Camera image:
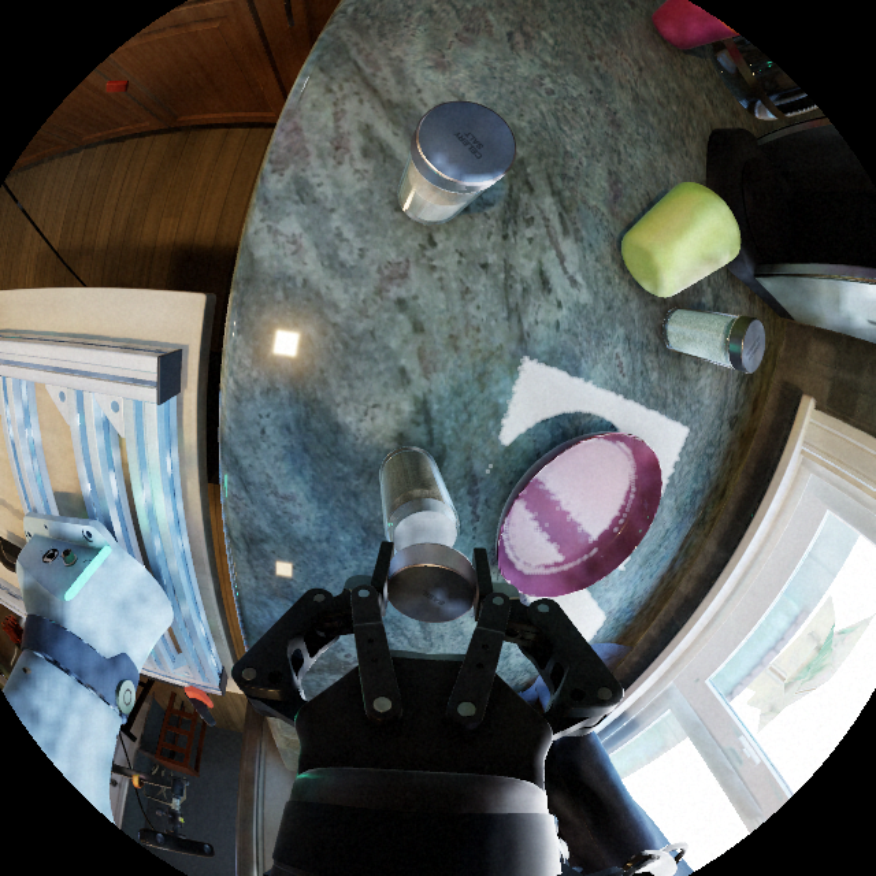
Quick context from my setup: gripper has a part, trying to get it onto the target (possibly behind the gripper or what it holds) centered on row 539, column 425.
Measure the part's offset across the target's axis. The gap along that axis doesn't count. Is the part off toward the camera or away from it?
away
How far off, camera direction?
5.5 mm too far from the camera.
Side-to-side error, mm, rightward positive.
-1.7 mm
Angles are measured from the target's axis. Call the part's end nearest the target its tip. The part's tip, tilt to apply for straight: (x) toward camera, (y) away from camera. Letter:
x
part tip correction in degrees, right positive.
-15
